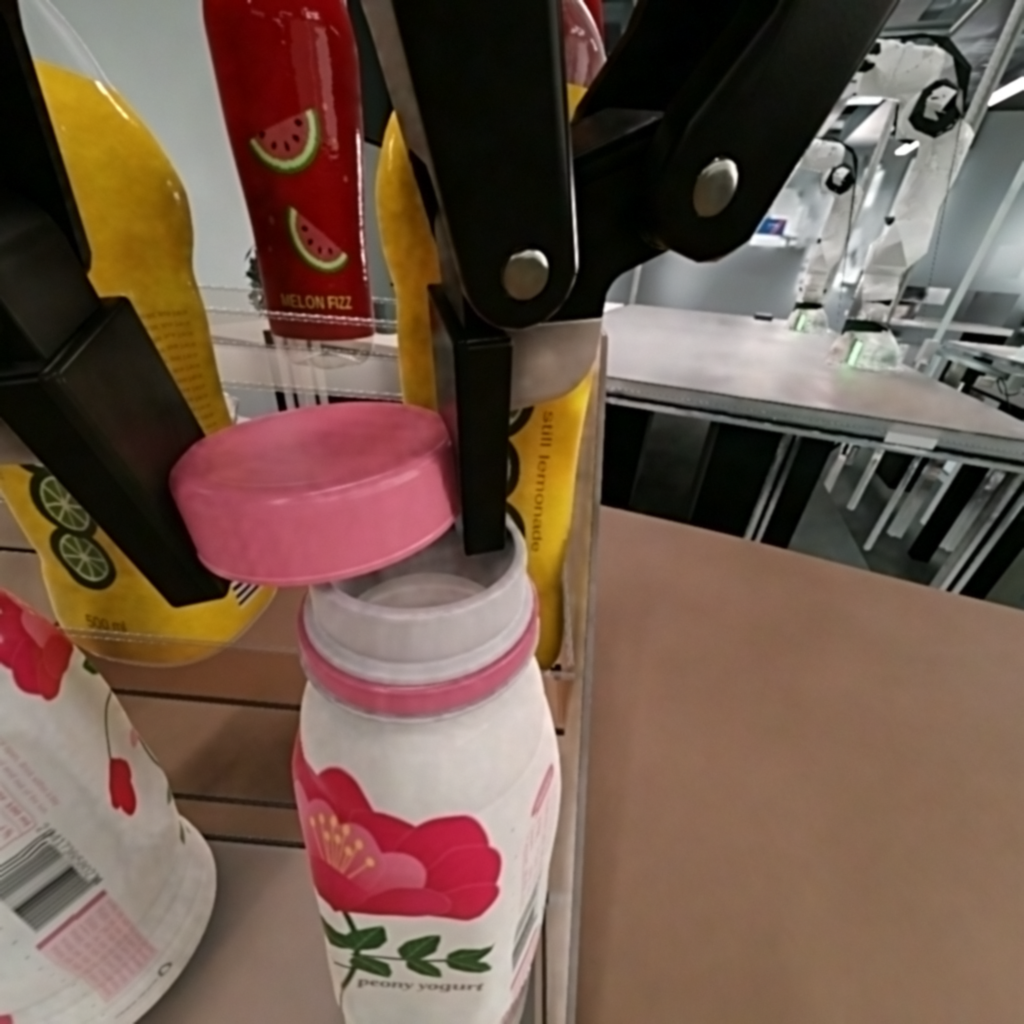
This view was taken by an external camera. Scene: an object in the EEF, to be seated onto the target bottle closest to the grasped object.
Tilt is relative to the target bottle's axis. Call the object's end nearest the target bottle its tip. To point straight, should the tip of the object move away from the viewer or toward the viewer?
away
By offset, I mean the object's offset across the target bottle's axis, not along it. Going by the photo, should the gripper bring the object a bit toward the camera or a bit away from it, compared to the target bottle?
A bit toward the camera, 7.0 mm.
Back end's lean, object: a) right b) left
b
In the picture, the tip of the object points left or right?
right
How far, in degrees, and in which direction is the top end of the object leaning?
5° to the left
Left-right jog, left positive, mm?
-12.1 mm
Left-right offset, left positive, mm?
12.1 mm
